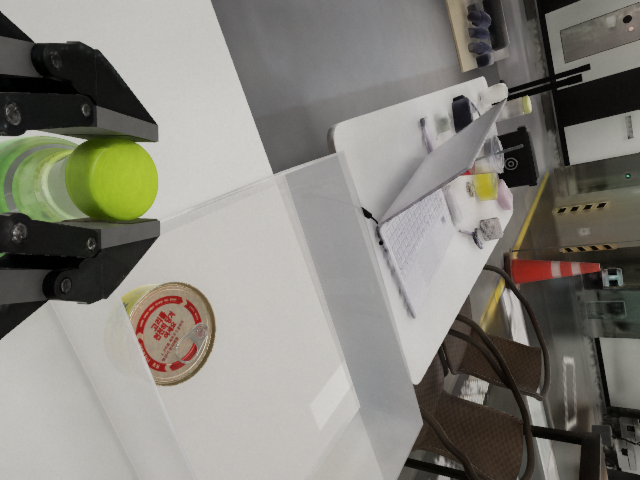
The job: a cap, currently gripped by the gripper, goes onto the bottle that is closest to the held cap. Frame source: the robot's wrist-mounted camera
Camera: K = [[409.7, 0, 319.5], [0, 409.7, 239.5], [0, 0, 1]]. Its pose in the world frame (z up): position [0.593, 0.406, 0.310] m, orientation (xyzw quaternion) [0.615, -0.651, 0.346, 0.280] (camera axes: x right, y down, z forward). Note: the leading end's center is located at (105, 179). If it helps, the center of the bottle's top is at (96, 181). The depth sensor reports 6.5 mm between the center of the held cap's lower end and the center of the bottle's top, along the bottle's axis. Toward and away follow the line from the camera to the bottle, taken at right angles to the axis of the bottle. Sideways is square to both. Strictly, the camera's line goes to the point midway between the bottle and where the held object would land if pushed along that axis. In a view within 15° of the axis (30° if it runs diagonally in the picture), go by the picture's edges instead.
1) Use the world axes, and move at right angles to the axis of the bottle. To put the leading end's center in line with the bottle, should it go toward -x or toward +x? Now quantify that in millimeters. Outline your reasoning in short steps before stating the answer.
Move toward the bottom of the picture ≈ -0.5 mm, along [-0.88, -0.47, 0.00]
Move further from the camera ≈ 0.3 mm, along [0.47, -0.88, 0.00]
x: -0.5 × -0.88 + 0.3 × 0.47 = 0.6 mm
Answer: 0.6 mm +x
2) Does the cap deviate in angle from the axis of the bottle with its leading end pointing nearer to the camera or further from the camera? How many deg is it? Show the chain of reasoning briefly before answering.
Leading end at (105, 179)
10 mm back along its center line: (123, 180)
If it were straight, that would be at (118, 174)
The difference has a component of 2.4 px further from the camera
At about 2.58 px/mm, that's 2.4 / 2.58 = 0.9 mm
Its tail end leans asin(0.9 / 10) = 5° that way, so its leading end points nearer to the camera
Answer: 5 deg nearer
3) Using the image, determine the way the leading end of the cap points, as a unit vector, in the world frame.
[0.19, 0.21, -0.96]
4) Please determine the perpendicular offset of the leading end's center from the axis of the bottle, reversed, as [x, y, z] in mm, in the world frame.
[0.5, 0.0, 0.0]
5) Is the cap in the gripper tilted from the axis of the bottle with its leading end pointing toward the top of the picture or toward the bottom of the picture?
Up
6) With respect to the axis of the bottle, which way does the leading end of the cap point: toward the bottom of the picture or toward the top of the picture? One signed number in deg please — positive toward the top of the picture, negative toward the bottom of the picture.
+15
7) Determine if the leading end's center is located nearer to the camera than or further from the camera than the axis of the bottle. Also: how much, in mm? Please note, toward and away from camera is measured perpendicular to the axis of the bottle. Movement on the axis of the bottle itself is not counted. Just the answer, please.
0.3 mm nearer
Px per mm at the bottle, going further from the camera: 2.5
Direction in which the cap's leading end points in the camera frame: [-0.90, -0.08, 0.43]
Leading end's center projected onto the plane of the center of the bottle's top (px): (96, 183)
